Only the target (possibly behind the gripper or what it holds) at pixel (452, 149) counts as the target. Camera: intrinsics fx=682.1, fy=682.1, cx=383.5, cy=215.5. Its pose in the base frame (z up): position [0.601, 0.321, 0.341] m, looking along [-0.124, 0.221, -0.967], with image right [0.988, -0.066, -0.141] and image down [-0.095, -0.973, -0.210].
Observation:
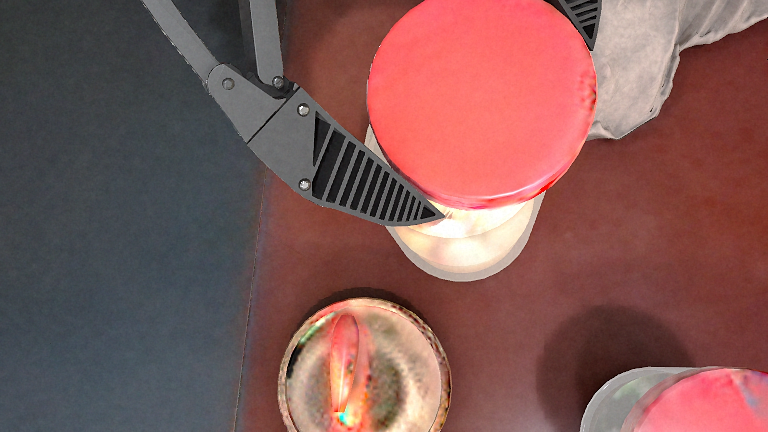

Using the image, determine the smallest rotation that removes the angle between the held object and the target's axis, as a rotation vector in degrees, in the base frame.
[-1, 0, 0]
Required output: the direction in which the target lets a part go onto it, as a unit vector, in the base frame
[0.00, 0.00, -1.00]
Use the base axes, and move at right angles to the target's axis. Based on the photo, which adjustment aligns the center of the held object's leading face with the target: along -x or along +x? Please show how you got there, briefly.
Move right ≈ -10.3 mm, along [1.00, -0.02, 0.00]
Move to the far side ≈ -9.2 mm, along [0.02, 1.00, 0.00]
x: -10.3 × 1.0 + -9.2 × 0.02 = -10.5 mm
Answer: -x
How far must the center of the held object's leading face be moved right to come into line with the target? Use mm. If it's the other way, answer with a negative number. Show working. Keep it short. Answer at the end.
Bottom at [479, 105], target at [452, 149]
Gap along the axis ≈ 16.0 mm
Pushed straight on, it lands at [479, 122]
Its miss has a component of 29.0 px right
Scale that way ≈ 2.82 px/mm
Offset = 29.0 / 2.82 = 10.3 mm
Answer: -10.3
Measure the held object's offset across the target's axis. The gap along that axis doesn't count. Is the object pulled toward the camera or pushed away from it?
pushed
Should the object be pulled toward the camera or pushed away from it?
pulled
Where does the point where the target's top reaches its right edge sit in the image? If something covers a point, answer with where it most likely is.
[545, 141]
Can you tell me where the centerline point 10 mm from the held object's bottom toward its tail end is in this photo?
[479, 95]
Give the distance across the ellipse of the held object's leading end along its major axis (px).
217 px
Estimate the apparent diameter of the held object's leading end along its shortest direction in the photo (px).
203 px
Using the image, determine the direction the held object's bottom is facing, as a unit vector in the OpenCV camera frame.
[0.13, 0.19, 0.97]
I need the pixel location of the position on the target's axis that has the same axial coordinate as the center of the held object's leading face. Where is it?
[450, 134]
